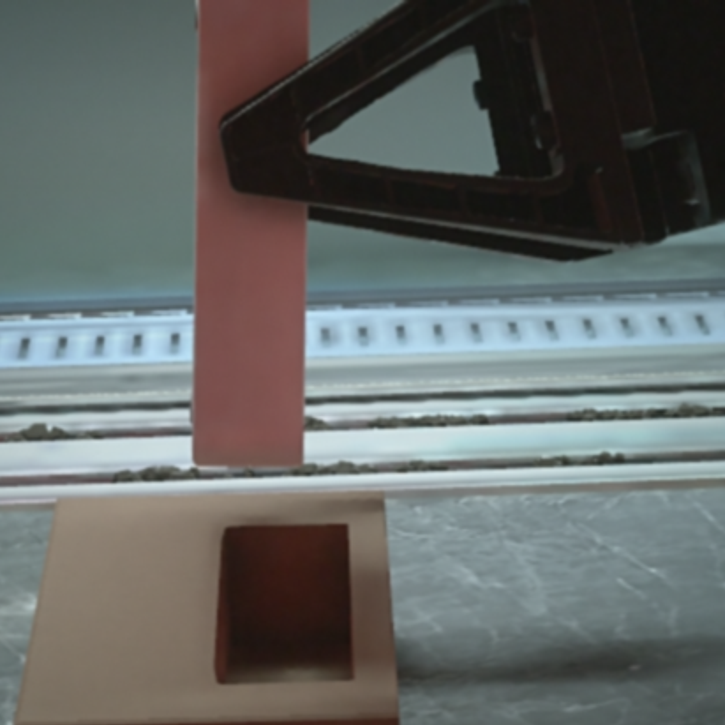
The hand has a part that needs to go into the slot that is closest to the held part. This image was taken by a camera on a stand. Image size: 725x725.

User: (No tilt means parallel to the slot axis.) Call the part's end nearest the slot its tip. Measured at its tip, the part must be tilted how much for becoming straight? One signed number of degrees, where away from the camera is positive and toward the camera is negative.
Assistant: +22.8°
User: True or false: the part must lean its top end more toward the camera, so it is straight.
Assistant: True
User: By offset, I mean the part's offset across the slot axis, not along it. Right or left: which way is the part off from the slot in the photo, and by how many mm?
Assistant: Left, 6 mm
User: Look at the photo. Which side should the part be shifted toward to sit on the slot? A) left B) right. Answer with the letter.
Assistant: B
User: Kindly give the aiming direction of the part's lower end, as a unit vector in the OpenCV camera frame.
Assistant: [-0.01, 1.00, 0.00]
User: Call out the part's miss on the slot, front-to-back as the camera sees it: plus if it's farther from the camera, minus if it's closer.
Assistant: +13 mm
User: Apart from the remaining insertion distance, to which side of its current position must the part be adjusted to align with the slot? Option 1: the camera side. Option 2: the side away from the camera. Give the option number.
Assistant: 1
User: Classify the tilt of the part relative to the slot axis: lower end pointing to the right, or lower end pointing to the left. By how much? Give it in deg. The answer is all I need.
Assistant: 2.9° left
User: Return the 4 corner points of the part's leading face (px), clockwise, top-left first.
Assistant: (191, 467), (202, 465), (303, 466), (303, 469)
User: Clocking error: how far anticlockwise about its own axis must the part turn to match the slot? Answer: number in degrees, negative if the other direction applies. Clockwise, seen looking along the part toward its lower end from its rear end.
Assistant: -0.1
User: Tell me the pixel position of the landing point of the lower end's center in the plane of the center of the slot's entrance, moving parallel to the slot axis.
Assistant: (254, 572)
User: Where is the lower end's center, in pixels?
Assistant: (250, 467)
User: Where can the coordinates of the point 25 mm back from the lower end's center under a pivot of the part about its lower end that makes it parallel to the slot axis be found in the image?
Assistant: (246, 354)
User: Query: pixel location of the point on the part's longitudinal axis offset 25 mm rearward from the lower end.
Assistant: (252, 346)
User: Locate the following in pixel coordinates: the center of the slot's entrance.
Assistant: (284, 599)
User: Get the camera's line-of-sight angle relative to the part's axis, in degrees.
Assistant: 89.5
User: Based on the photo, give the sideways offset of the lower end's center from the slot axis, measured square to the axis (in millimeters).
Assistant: 15
